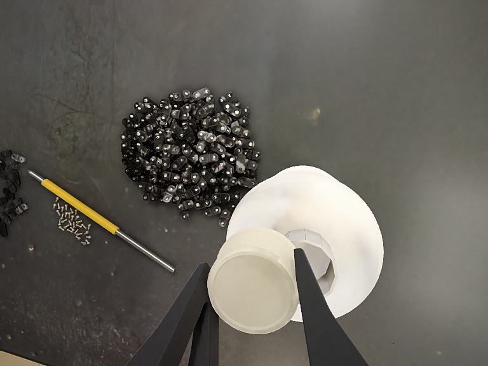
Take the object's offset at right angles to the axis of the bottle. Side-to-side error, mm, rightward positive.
-21 mm
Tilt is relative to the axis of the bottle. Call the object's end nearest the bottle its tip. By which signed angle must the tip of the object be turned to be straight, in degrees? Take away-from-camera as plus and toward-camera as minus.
+2°
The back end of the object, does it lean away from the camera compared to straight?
Yes
